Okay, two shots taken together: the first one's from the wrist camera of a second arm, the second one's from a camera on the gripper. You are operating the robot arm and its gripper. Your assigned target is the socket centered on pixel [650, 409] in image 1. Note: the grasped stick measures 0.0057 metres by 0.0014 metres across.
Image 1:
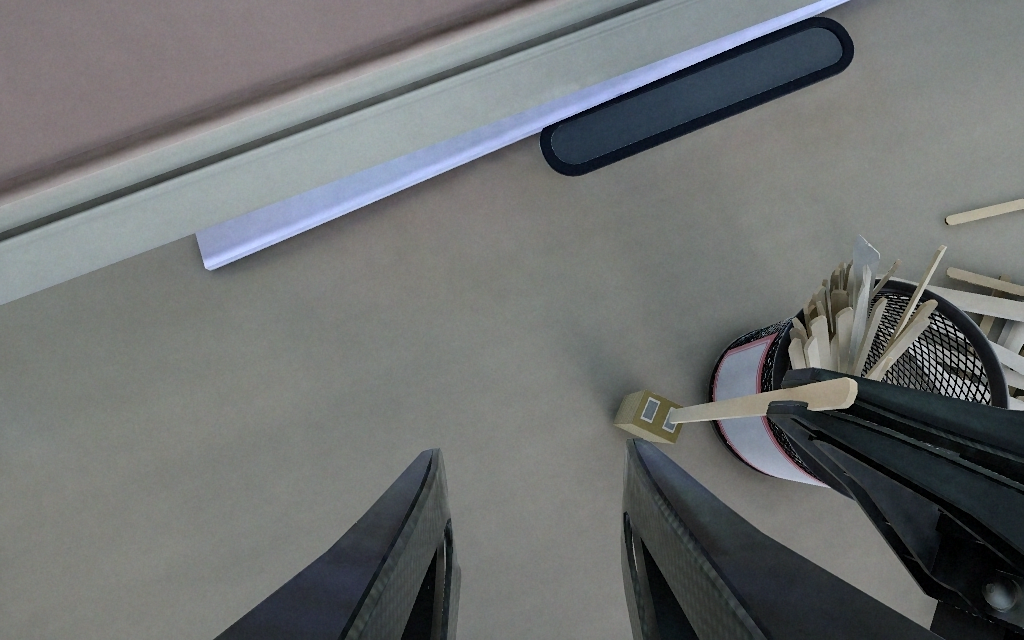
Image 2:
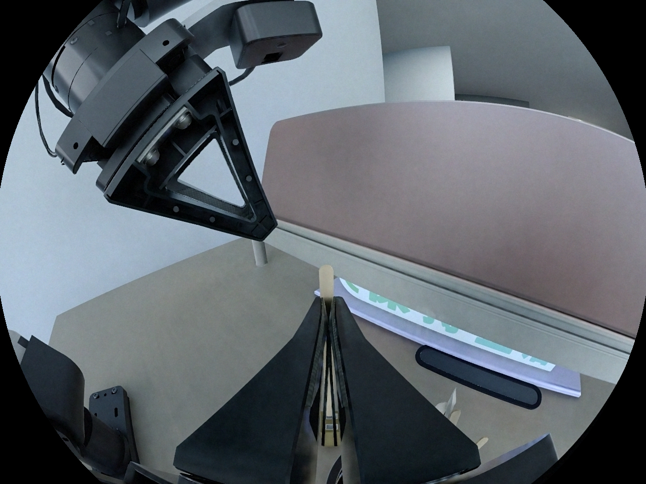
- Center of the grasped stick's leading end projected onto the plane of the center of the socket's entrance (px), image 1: (661, 417)

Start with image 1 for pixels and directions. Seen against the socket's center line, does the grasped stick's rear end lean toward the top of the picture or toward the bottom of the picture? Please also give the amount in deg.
1 degree up
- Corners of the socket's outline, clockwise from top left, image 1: (649, 399), (658, 403), (651, 420), (642, 416)
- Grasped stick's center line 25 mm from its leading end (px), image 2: (329, 402)
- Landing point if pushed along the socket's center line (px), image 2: (330, 422)
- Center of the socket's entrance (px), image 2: (331, 416)
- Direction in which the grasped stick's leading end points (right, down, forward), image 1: [0.04, 0.20, 0.98]

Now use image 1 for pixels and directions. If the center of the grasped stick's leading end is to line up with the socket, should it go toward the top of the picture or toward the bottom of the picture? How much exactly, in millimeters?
3.4 mm up

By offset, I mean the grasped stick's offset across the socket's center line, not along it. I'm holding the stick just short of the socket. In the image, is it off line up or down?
down
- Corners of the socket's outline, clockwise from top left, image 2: (326, 414), (336, 414), (336, 418), (326, 418)
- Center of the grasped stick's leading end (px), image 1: (671, 416)
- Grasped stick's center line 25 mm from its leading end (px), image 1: (687, 414)

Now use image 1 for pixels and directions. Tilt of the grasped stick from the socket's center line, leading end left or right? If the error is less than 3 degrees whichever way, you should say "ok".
ok

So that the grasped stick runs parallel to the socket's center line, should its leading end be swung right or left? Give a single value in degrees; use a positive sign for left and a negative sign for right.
1

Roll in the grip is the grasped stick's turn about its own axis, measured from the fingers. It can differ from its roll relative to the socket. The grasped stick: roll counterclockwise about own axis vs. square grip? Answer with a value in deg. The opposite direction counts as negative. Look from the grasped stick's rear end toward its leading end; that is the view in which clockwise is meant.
8

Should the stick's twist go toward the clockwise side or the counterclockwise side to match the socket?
clockwise

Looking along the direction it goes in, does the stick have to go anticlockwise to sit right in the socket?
No
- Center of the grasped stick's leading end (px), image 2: (330, 415)
